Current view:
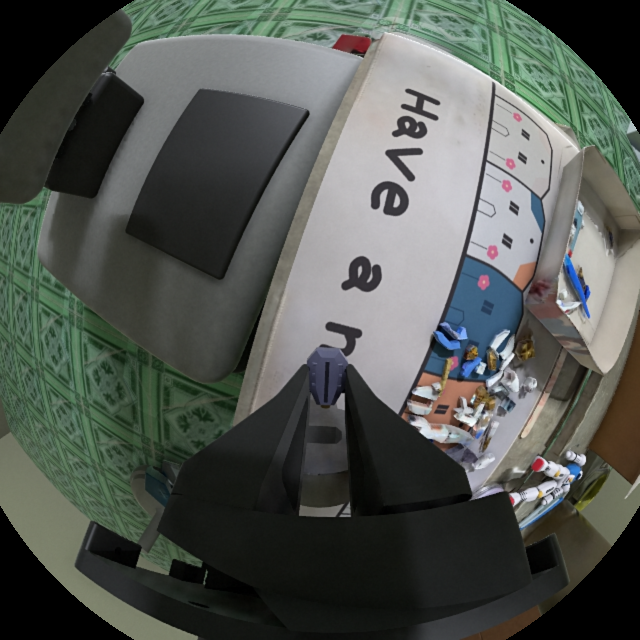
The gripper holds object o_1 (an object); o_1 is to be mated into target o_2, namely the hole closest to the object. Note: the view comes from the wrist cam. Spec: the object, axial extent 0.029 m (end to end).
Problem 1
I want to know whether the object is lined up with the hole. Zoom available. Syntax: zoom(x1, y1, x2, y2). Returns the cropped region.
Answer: zoom(240, 330, 410, 500)
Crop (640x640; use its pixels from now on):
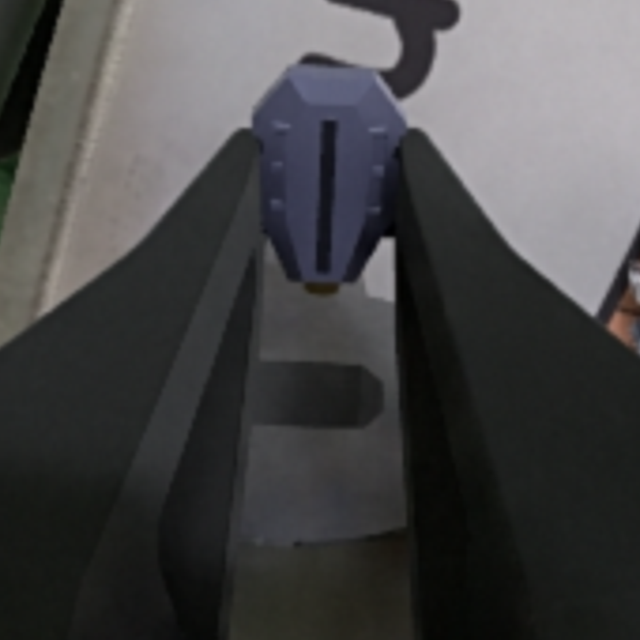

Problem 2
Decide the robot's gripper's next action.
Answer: Shift the object 0.0019 m to the left and 0.0027 m away from the viewer. Then slide it straight in.

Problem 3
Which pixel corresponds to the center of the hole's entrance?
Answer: (301, 392)

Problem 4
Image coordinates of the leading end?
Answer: (321, 285)

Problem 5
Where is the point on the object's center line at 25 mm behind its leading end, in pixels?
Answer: (330, 101)

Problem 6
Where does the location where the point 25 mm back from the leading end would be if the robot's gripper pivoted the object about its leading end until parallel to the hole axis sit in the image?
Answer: (330, 99)

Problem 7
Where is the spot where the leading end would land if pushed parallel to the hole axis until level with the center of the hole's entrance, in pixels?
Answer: (315, 404)
